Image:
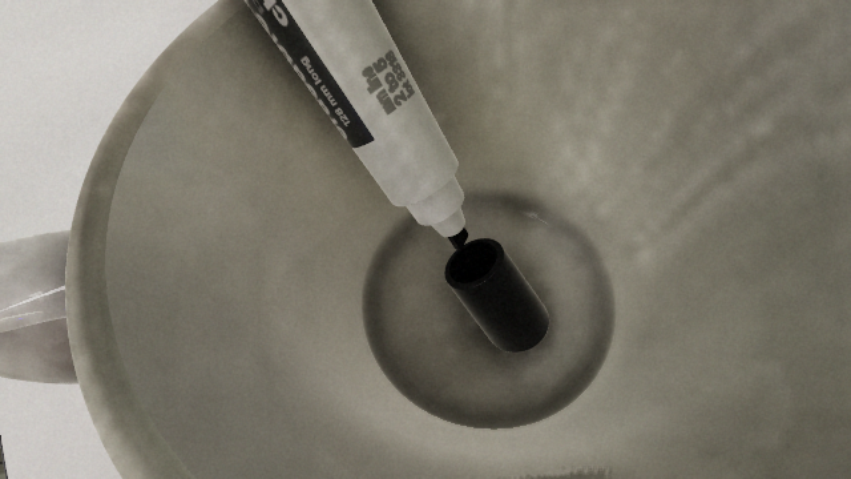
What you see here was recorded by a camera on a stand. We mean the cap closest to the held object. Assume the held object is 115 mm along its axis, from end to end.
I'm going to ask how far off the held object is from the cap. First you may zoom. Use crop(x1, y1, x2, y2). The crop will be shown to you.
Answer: crop(350, 130, 550, 330)
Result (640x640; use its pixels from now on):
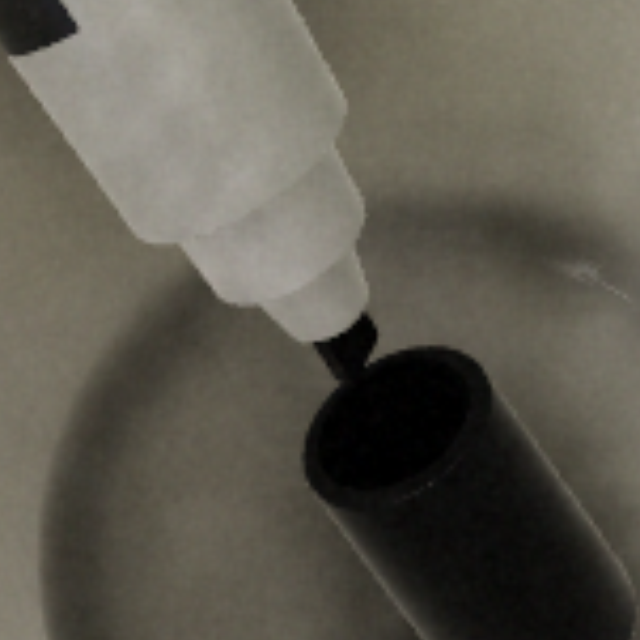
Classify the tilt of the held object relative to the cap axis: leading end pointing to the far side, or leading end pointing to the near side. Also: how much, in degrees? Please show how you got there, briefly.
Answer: Leading end at (358, 370)
20 mm back along its center line: (227, 161)
If it were straight, that would be at (221, 172)
The difference has a component of 6.0 px to the far side
At about 6.31 px/mm, that's 6.0 / 6.31 = 1.0 mm
Its rear end leans asin(1.0 / 20) = 3° that way, so its leading end points to the near side
Final answer: Near side, 3°
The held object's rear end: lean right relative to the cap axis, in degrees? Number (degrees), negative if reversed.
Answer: 2
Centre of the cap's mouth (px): (391, 422)
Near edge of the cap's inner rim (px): (425, 472)
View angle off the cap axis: 49°
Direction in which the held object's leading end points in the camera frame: [0.50, 0.70, 0.51]
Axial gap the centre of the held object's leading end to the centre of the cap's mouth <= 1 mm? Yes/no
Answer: No
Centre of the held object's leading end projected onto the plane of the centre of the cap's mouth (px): (394, 422)
